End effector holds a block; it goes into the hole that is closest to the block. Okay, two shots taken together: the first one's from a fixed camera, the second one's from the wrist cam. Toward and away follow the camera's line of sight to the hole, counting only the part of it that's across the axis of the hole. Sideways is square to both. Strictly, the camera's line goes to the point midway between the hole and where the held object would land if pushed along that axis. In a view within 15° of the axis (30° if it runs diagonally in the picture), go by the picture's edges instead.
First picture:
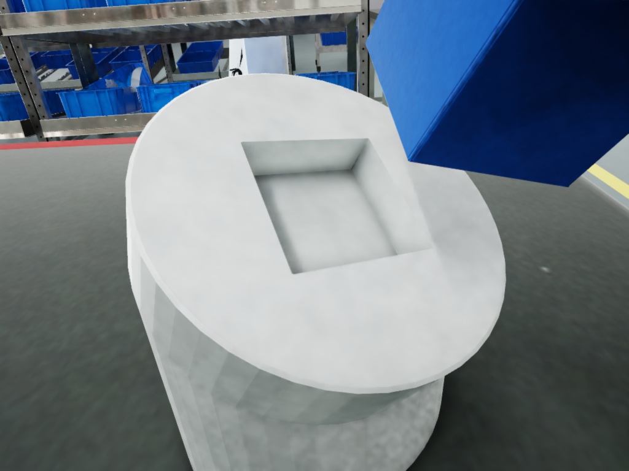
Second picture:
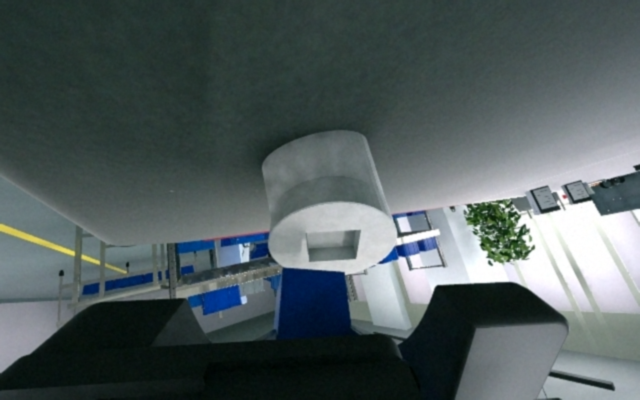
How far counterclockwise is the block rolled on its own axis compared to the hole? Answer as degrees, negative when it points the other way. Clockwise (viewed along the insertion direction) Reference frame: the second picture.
-14.3

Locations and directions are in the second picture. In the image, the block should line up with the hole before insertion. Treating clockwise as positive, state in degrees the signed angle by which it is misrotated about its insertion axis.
+14.3°

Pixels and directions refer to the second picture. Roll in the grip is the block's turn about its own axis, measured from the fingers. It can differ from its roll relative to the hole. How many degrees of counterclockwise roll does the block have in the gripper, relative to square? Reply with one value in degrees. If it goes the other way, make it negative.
-12.1

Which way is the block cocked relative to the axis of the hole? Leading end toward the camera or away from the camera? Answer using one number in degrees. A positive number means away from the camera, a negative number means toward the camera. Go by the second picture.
-0.7

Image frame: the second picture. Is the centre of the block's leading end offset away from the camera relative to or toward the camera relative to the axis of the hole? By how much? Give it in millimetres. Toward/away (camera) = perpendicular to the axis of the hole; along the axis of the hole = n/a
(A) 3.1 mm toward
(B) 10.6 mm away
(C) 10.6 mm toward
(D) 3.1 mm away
A

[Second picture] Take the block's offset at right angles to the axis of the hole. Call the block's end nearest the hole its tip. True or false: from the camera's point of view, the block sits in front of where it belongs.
True

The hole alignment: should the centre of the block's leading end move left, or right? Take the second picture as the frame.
Right

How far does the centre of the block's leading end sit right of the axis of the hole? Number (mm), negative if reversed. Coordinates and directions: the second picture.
-21.7

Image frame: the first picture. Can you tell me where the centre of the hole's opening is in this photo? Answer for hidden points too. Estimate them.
(336,195)

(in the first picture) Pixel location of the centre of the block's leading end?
(461,111)

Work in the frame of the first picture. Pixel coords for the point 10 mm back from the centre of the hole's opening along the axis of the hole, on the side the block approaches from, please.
(349,171)

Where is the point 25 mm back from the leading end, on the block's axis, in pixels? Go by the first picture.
(531,15)

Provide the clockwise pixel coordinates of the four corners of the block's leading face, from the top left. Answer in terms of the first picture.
(364,42), (498,76), (568,188), (407,162)

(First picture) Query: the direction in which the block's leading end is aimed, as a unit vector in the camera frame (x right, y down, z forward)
[-0.32, 0.58, 0.75]

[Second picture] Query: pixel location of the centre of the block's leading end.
(308,283)

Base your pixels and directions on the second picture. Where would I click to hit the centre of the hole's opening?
(332,247)

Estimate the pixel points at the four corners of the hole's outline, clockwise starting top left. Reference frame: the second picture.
(305,232), (361,229), (356,259), (308,262)

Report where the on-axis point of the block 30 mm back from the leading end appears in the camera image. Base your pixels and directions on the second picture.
(309,326)

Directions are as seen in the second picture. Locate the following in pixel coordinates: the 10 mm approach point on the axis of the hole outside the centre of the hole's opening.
(334,257)

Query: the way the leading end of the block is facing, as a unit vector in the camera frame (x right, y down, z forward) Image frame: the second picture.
[-0.04, -0.71, 0.70]

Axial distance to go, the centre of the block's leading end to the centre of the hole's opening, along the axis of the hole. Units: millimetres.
32.9 mm

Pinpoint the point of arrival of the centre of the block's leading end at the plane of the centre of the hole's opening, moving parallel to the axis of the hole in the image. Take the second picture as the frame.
(307,246)

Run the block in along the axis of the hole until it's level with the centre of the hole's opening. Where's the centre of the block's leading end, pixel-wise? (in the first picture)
(400,195)
